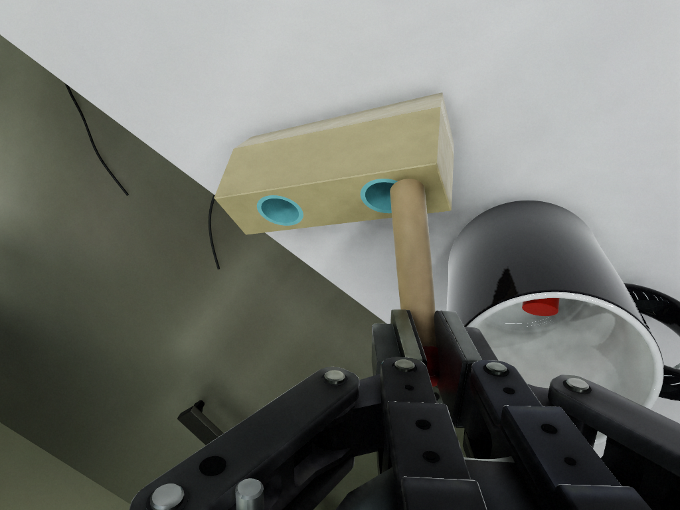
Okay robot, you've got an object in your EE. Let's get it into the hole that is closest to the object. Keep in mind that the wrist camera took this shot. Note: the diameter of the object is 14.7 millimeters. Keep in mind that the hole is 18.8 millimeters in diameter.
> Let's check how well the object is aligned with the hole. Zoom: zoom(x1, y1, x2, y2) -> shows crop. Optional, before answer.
zoom(340, 120, 500, 280)
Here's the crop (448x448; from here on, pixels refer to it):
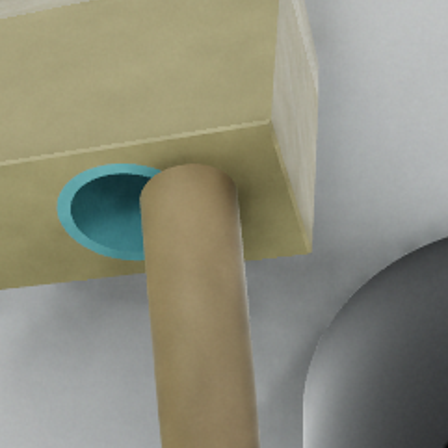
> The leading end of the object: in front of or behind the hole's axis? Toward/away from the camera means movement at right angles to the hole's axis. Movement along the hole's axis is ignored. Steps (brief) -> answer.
Leading end at (188, 197), hole at (129, 214)
Gap along the axis ≈ 1.9 mm
Pushed straight in, it lands at (189, 188)
Its miss has a component of 32.1 px toward the viewer
Scale that way ≈ 4.28 px/mm
Offset = 32.1 / 4.28 = 7.5 mm
Final answer: in front
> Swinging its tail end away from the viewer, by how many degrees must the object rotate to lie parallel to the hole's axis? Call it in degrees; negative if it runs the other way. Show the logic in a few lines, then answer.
Leading end at (188, 197)
30 mm back along its center line: (202, 358)
If it were straight, that would be at (170, 358)
The difference has a component of 2.1 px toward the viewer
At about 4.09 px/mm, that's 2.1 / 4.09 = 0.5 mm
Its tail end leans asin(0.5 / 30) = 1° that way, so its leading end points away from the viewer
Final answer: +1
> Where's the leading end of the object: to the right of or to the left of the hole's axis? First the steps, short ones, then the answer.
Leading end at (188, 197), hole at (129, 214)
Gap along the axis ≈ 1.9 mm
Pushed straight in, it lands at (189, 188)
Its miss has a component of 56.7 px to the right
Scale that way ≈ 6.45 px/mm
Offset = 56.7 / 6.45 = 8.8 mm
Final answer: right
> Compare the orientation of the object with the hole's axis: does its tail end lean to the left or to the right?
right
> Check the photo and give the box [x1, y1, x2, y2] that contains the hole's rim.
[70, 173, 188, 252]
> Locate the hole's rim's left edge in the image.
(70, 207)
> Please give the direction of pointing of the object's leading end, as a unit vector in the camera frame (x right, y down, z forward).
[0.01, -0.82, 0.57]
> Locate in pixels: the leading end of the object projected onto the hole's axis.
(127, 223)
